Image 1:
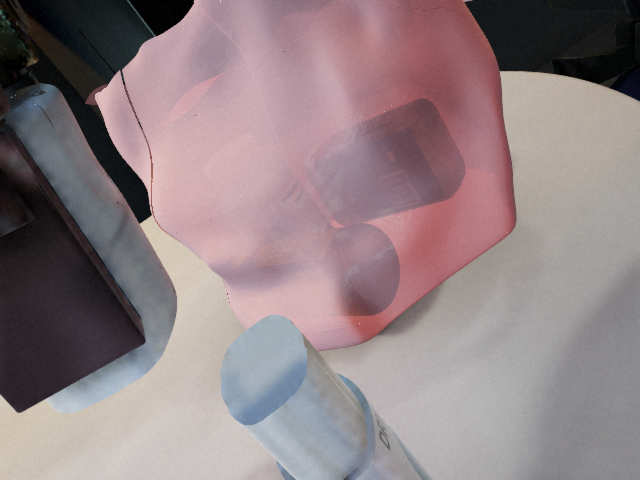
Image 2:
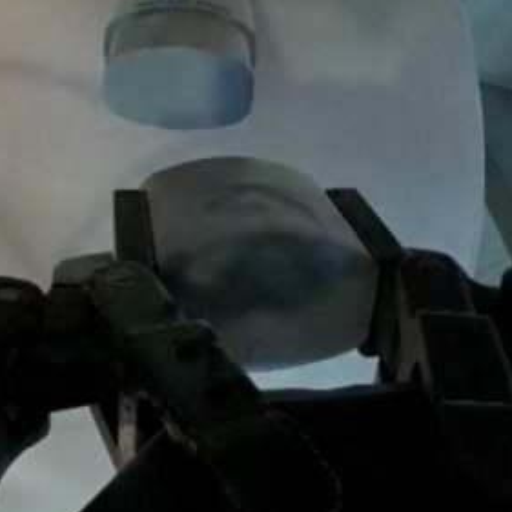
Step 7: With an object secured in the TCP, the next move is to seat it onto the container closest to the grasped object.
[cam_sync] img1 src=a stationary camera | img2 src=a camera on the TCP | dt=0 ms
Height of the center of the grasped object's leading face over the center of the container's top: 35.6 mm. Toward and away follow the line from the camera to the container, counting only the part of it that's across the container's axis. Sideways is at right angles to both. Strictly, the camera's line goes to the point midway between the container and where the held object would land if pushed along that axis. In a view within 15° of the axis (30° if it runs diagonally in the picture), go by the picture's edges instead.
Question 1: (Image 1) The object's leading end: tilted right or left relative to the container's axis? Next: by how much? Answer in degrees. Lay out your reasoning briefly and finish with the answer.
Leading end at (109, 326)
10 mm back along its center line: (82, 287)
If it were straight, that would be at (72, 291)
The difference has a component of 9.7 px right
At about 5.57 px/mm, that's 9.7 / 5.57 = 1.7 mm
Its tail end leans asin(1.7 / 10) = 10° that way, so its leading end points left
Answer: Left, 10 degrees

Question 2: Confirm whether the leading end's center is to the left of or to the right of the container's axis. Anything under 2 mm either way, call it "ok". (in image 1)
Left

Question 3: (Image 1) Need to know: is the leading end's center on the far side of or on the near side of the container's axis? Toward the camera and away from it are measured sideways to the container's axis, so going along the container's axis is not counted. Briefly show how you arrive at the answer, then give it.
Image 1: leading end at (109, 326), container at (260, 363)
Image 2: leading end at (230, 214), container at (178, 89)
Let g be the gap along the axis, d the offset away from image 1's camera, and s the offset to the right in image 1
s ≈ -17.6 mm
In image 1 it looks 25.8 mm out along the axis: 0.88 g + 0.48 d + 0.03 s = 25.8
In image 2 it looks 14.5 mm across the axis (right is positive): -0.97 d - 0.26 s = 14.5
Solving: g = 35.5 mm, d = -10.2 mm
Answer: Near side

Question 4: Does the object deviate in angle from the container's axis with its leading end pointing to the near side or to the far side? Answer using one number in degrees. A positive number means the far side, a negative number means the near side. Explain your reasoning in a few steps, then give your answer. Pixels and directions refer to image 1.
If it were straight, the object would be seen about 74° from end-on
It's seen about 64° from end-on
Its tail end leans 74 - 64 = 10° to the near side, so its leading end points to the far side
Answer: 10
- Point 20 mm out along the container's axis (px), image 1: (209, 307)
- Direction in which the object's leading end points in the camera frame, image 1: [0.35, 0.81, 0.47]
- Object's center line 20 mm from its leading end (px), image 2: (244, 251)
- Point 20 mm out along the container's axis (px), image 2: (175, 125)
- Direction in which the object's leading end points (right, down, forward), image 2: [0.03, -0.36, 0.93]
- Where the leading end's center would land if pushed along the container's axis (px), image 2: (227, 140)
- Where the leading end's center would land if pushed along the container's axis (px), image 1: (221, 434)
